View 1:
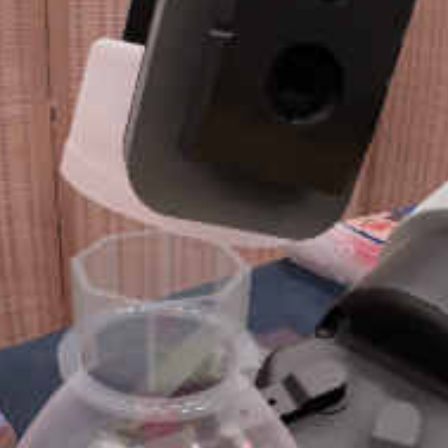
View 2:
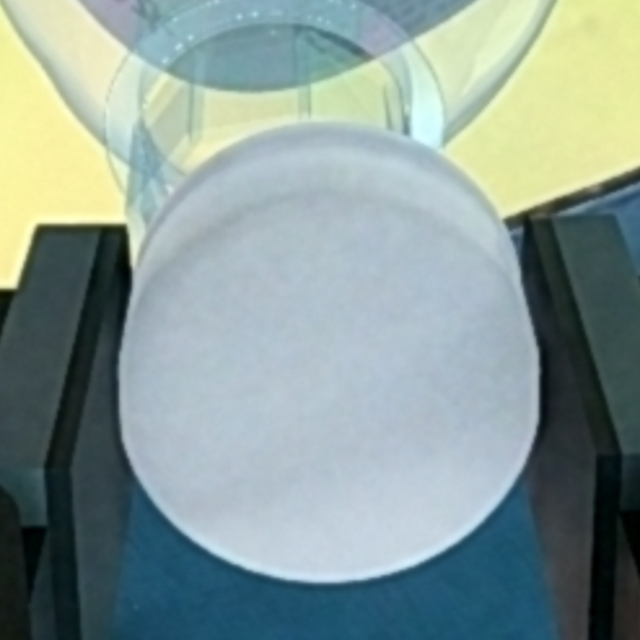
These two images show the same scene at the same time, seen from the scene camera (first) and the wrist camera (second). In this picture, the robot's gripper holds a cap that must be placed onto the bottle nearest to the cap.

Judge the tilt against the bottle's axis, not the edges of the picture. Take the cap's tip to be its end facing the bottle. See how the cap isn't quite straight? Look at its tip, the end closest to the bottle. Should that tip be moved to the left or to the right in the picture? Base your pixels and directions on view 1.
Right
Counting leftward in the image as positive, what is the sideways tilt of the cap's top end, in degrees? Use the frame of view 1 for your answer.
-14°
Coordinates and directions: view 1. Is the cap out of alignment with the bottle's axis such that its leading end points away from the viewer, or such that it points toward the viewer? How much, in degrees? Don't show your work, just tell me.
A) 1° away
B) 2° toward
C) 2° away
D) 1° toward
B
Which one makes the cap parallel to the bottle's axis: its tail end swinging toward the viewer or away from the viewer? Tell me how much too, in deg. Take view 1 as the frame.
Toward, 2°
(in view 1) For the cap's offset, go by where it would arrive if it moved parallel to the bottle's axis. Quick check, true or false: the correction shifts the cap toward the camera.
False
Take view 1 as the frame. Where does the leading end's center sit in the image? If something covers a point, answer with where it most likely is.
[180, 194]
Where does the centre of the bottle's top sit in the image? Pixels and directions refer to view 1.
[160, 262]
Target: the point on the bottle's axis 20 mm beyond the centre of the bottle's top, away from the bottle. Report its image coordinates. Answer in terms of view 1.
[163, 125]
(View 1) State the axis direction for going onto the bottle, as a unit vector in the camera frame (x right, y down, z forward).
[-0.03, 0.87, 0.50]
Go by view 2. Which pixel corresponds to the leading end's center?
[327, 303]
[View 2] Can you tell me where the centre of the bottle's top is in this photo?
[277, 236]
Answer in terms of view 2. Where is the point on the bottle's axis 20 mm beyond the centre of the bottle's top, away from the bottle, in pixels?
[277, 393]
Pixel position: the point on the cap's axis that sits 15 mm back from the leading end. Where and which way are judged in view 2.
[329, 391]
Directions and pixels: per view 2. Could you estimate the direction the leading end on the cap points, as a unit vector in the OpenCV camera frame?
[-0.05, -0.32, 0.95]
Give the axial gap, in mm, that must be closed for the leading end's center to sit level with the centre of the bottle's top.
11.6 mm
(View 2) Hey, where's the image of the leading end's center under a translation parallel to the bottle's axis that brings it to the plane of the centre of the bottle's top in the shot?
[324, 217]
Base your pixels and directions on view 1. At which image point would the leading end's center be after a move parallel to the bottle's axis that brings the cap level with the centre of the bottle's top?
[177, 274]
